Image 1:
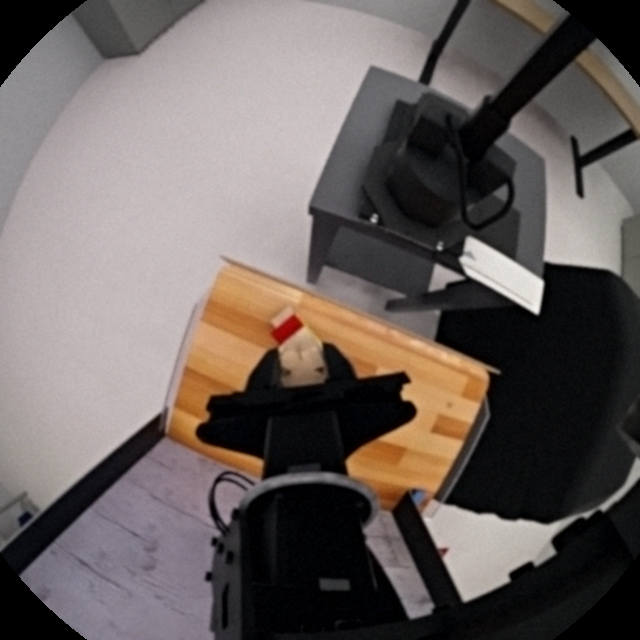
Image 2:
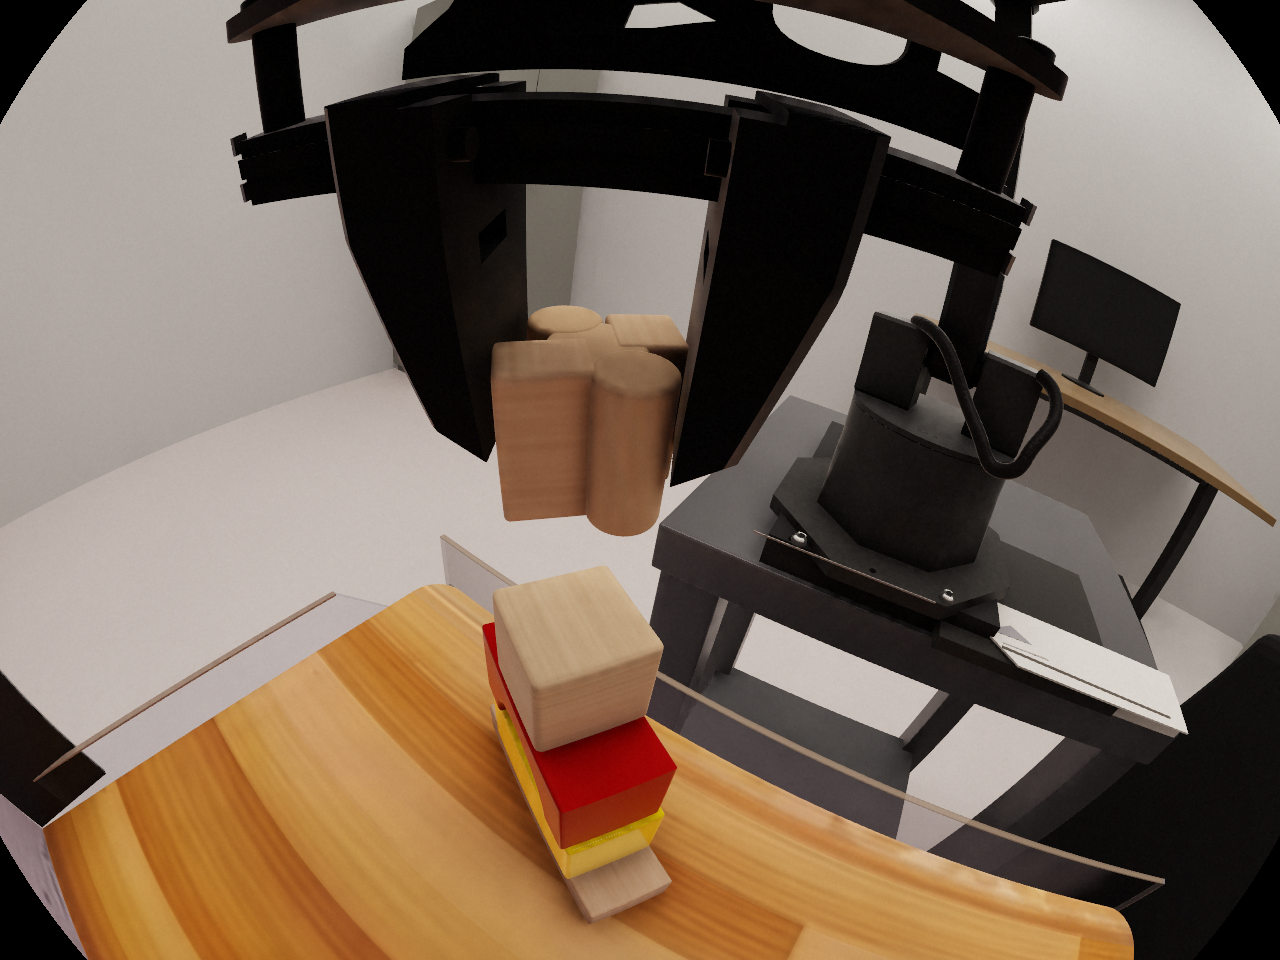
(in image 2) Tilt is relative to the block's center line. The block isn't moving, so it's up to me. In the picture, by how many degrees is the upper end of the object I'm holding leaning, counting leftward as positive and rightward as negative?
3°
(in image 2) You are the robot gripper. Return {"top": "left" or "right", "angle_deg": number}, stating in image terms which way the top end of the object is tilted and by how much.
{"top": "left", "angle_deg": 3}
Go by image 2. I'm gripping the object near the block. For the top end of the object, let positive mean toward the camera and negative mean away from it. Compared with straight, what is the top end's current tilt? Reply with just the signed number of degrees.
10
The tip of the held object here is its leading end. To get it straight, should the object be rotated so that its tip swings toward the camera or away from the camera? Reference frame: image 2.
Toward the camera
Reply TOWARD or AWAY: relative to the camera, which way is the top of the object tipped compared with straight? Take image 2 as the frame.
TOWARD
